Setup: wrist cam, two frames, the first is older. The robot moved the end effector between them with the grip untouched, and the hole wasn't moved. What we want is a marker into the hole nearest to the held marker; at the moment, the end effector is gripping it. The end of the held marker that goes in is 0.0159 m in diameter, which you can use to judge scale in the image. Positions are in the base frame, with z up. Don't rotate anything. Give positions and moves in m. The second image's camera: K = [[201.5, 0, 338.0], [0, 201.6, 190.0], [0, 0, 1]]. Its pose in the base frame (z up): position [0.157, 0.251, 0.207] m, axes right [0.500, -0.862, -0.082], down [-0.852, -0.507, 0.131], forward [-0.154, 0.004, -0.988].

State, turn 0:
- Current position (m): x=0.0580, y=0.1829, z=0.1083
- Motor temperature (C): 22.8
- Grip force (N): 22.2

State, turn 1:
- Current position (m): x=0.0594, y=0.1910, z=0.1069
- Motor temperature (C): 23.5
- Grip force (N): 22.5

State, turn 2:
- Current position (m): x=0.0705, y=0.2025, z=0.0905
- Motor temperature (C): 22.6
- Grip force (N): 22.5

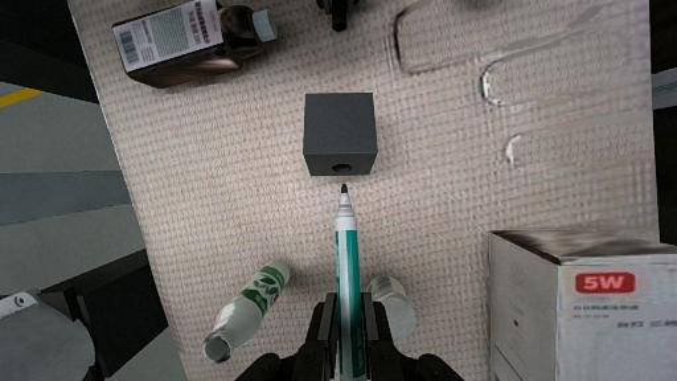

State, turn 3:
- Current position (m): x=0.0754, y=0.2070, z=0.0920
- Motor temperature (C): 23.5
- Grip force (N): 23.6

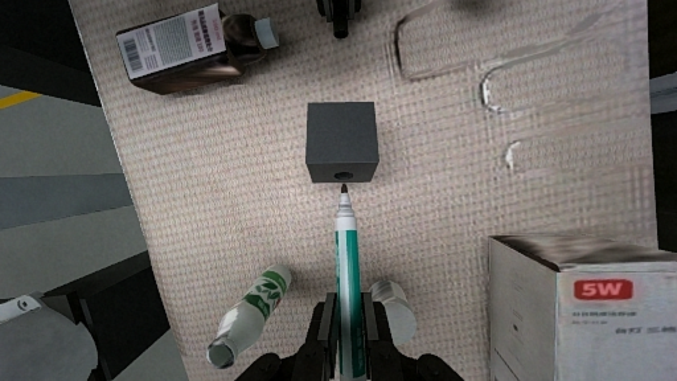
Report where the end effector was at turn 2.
x=0.0705, y=0.2025, z=0.0905
